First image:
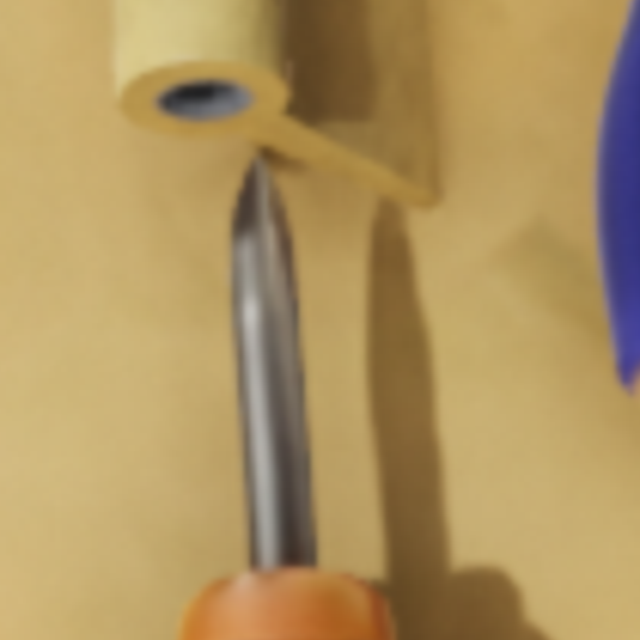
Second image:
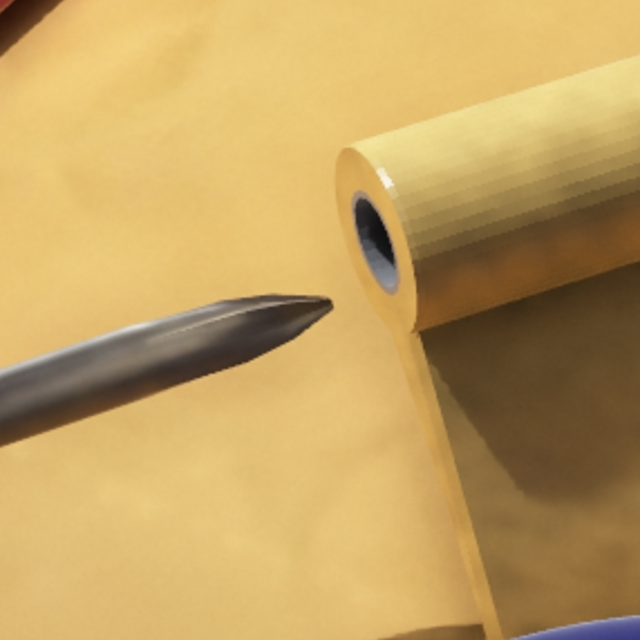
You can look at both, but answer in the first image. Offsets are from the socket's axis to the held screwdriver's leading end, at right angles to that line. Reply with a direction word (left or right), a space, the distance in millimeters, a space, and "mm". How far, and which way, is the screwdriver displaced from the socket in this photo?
right 5 mm
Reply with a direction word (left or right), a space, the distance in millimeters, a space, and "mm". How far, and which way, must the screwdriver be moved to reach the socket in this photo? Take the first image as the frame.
left 5 mm
